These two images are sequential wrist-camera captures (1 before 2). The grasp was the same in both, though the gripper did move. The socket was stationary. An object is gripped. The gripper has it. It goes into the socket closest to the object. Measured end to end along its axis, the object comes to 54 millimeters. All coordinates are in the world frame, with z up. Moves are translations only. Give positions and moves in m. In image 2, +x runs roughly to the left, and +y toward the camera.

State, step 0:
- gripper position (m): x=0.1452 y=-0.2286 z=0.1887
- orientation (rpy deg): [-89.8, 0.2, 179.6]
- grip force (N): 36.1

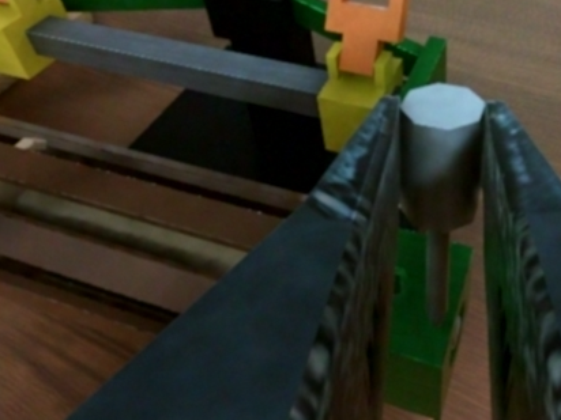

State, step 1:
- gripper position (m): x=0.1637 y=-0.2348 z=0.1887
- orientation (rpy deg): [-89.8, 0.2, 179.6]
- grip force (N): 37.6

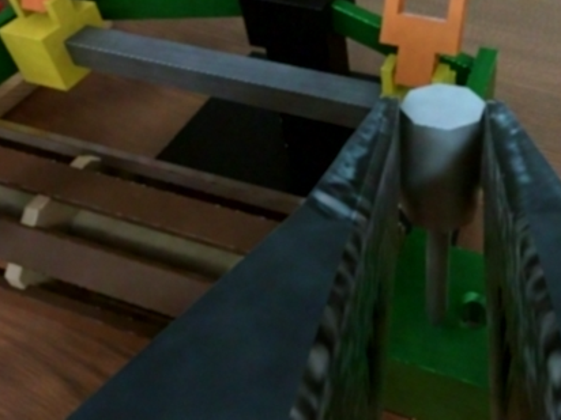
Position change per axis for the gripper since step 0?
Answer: x=0.0185 y=-0.0062 z=0.0000

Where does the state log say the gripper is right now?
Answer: x=0.1637 y=-0.2348 z=0.1887

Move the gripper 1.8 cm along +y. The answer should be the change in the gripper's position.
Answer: x=0.0000 y=0.0180 z=0.0000
